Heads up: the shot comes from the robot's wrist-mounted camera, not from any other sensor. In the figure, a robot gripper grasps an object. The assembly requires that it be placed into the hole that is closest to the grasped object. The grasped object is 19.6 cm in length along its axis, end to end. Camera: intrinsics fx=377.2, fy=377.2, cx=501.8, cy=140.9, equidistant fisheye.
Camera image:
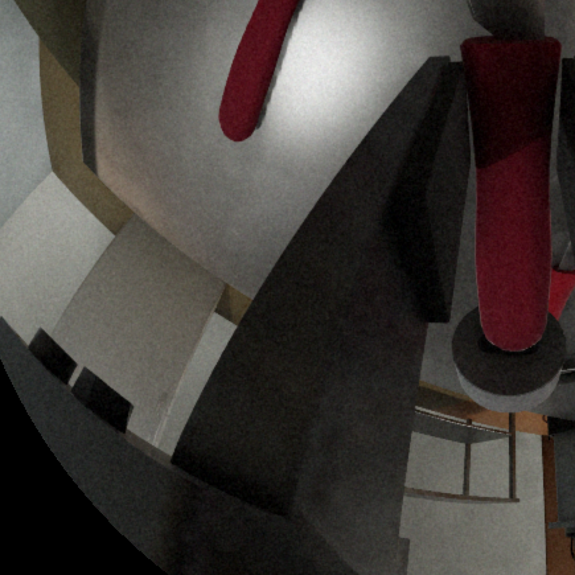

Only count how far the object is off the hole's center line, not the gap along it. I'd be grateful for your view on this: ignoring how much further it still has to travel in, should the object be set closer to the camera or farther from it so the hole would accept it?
farther

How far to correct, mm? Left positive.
1.5 mm

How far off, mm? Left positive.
-1.5 mm

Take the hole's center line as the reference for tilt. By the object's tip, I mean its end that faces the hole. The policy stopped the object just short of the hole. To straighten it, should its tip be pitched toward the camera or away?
Its tip should be pitched away from the camera.

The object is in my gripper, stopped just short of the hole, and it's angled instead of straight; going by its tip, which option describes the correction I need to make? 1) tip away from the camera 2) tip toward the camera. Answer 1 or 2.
1
